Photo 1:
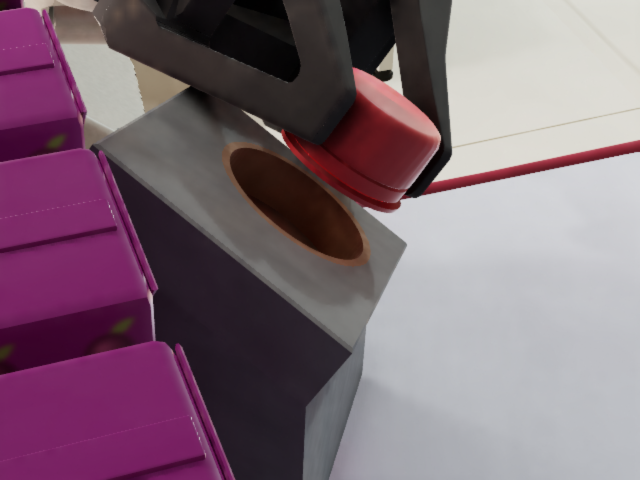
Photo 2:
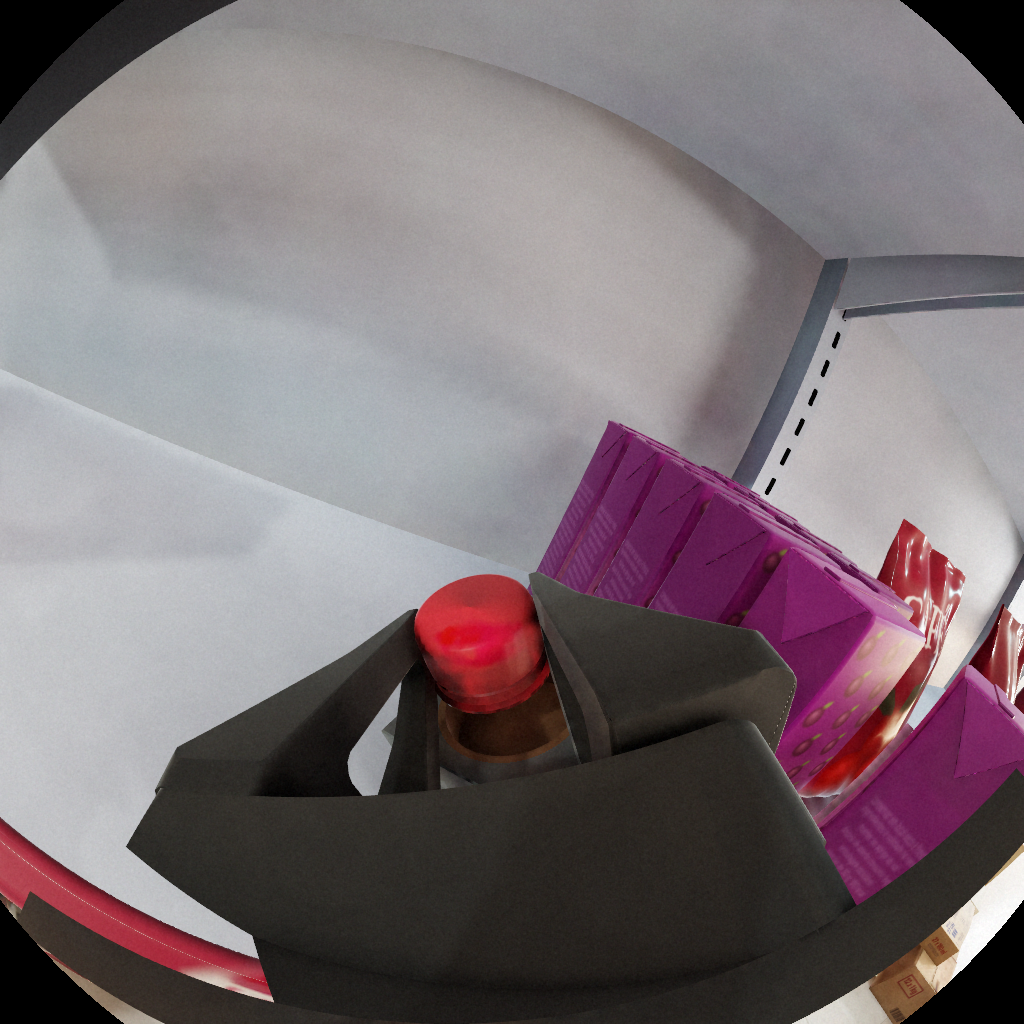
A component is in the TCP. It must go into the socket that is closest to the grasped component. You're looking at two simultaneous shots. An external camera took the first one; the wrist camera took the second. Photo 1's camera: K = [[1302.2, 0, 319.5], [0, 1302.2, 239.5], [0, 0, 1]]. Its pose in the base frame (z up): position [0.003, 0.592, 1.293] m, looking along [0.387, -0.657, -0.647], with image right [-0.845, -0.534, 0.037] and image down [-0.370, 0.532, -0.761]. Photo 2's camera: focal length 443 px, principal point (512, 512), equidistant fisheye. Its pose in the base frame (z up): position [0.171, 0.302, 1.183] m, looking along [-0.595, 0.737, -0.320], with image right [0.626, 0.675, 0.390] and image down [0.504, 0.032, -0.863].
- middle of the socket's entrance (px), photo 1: (297, 202)
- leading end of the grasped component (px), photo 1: (338, 170)
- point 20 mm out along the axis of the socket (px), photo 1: (348, 138)
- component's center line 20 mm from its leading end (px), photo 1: (388, 101)
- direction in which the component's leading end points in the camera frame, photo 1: [-0.56, 0.77, 0.31]
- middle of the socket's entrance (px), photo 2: (511, 700)
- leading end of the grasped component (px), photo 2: (492, 666)
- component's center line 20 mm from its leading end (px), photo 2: (471, 610)
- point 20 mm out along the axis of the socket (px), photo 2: (493, 648)
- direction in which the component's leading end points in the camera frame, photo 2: [0.22, 0.87, 0.44]
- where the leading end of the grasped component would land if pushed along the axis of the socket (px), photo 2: (503, 697)
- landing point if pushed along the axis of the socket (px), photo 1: (307, 210)

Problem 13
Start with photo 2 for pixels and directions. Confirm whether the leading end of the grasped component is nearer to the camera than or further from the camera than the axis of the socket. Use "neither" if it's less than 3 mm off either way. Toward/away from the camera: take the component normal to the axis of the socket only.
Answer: neither

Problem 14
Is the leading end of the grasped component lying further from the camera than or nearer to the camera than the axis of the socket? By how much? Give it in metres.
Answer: further, 0.0022 m

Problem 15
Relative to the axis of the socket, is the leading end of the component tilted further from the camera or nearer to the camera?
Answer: further
